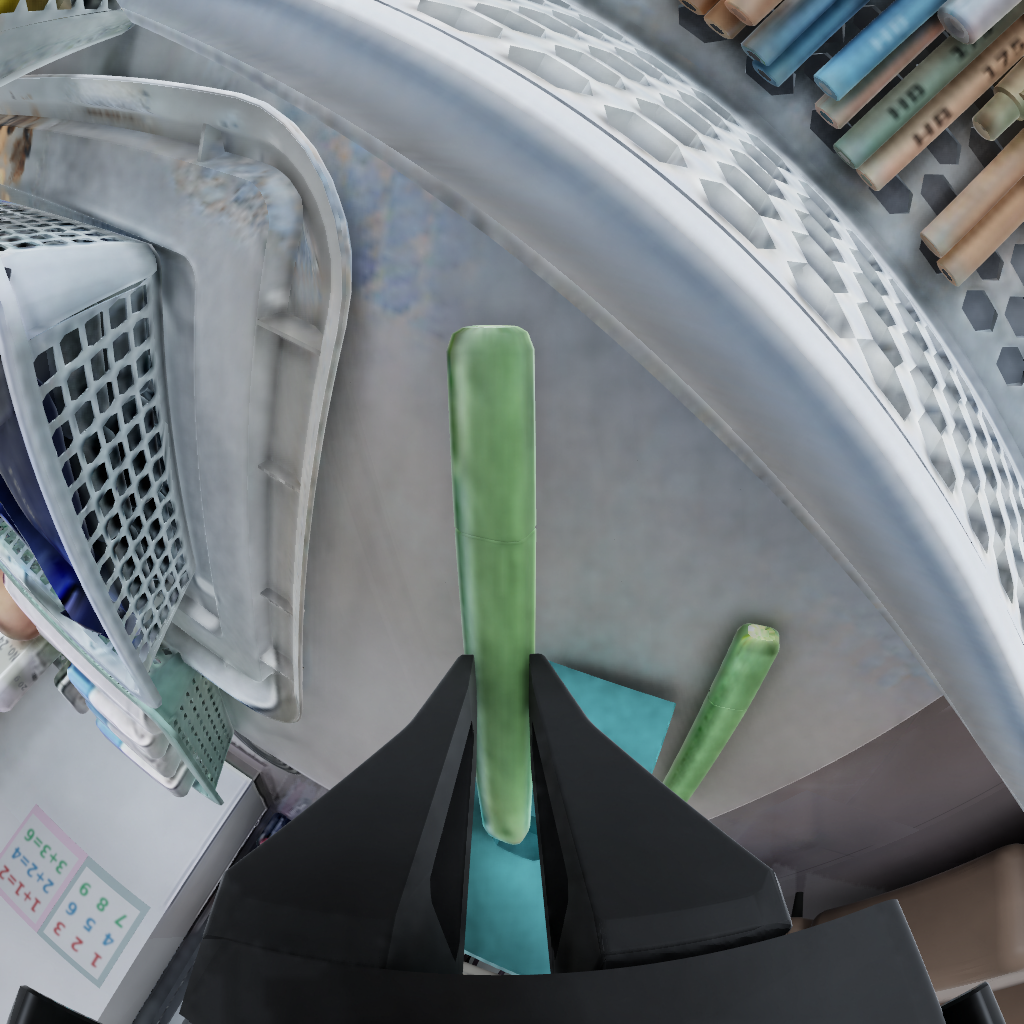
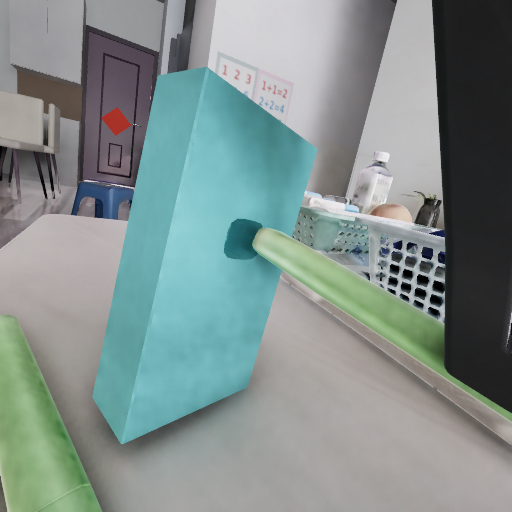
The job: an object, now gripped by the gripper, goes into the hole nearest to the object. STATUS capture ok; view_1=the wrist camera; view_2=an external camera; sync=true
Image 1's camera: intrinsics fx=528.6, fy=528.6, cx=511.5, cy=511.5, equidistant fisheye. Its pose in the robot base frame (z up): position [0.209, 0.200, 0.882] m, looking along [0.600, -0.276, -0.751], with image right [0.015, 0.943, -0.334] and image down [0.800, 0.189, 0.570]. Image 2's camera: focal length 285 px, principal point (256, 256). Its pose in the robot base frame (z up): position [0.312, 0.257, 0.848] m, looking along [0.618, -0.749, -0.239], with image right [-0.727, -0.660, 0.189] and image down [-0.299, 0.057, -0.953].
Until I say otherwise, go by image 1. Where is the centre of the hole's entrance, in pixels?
(524, 835)

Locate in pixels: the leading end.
(506, 832)

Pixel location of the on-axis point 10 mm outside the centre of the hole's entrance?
(524, 825)

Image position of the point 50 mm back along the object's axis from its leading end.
(502, 732)

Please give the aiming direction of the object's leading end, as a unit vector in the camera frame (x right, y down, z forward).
[0.01, 0.91, 0.41]

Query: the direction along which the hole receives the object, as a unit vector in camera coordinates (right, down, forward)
[0.02, 0.80, 0.60]

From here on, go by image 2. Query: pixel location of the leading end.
(262, 237)

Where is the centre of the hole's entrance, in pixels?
(245, 240)

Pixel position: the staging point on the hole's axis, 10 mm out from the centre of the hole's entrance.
(265, 247)

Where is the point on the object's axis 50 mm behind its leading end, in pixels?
(392, 317)

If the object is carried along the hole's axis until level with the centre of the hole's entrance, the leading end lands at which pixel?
(255, 235)

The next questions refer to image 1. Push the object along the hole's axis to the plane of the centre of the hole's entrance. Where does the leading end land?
(507, 835)

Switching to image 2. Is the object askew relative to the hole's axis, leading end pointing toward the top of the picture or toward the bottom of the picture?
Up

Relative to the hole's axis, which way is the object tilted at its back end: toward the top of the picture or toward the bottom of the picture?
Down

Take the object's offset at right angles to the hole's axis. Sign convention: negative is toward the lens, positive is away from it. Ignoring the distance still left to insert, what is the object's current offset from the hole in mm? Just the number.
5

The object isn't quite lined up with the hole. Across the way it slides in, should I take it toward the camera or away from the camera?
toward

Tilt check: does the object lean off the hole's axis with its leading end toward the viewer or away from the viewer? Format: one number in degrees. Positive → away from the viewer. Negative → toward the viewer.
-7

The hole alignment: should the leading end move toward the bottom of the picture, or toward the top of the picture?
Down
